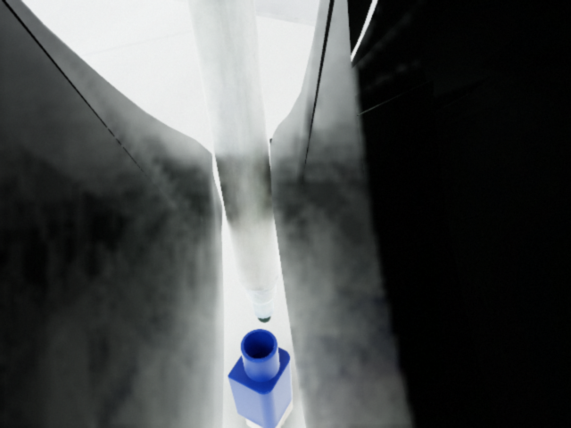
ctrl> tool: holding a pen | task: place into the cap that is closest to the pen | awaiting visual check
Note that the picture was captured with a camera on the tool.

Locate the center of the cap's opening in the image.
(258, 344)
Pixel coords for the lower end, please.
(264, 319)
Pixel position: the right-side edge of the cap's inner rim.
(274, 342)
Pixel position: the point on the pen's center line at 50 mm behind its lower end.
(240, 139)
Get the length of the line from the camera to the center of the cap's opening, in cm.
13.0 cm
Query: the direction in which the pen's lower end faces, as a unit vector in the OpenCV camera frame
[0.06, 0.75, 0.66]
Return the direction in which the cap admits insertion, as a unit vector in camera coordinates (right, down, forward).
[0.04, 0.70, 0.72]
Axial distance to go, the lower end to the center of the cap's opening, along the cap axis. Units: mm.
8 mm
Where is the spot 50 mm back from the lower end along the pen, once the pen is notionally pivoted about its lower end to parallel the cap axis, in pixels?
(243, 153)
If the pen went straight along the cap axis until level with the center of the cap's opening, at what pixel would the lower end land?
(267, 336)
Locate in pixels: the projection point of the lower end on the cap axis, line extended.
(256, 327)
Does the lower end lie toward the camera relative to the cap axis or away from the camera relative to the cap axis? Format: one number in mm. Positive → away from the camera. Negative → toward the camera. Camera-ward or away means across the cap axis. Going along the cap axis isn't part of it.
2
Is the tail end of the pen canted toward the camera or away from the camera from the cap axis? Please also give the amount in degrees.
Away, 5°
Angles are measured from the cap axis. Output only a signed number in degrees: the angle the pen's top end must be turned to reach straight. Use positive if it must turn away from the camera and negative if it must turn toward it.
-5
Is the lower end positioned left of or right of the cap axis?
Right
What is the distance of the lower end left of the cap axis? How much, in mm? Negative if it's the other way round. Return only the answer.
-2
